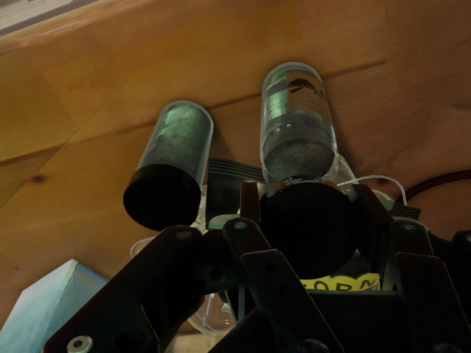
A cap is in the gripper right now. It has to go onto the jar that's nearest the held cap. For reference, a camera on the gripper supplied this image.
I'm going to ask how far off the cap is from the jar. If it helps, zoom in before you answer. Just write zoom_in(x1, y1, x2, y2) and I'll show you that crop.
zoom_in(190, 90, 390, 290)
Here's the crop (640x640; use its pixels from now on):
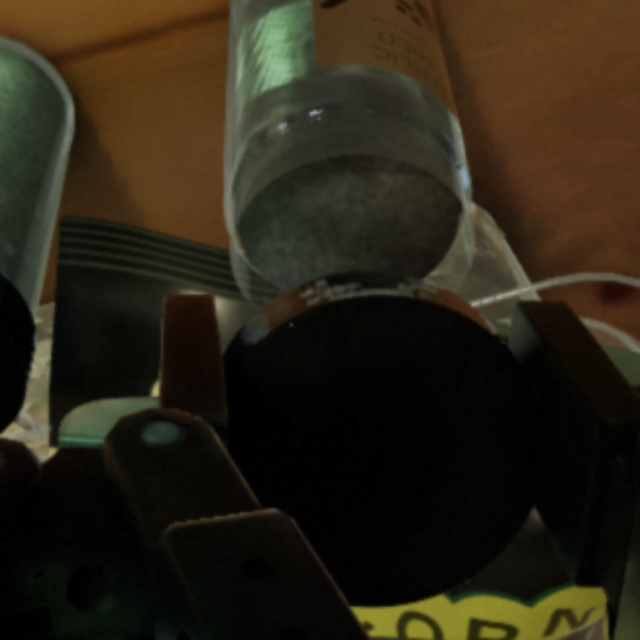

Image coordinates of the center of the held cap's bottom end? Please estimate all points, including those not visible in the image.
(363, 421)

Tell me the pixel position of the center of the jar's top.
(347, 223)

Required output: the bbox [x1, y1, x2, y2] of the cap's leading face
[206, 269, 524, 563]

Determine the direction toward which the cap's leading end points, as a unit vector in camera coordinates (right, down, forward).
[0.05, -0.27, 0.96]

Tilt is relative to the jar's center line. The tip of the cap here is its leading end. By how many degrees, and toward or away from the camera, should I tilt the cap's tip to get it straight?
24 degrees, toward the camera.

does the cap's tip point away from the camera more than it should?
yes

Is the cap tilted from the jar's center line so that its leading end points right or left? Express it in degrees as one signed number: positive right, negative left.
-5

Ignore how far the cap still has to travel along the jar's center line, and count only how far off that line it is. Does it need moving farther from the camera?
No.

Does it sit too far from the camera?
Yes.
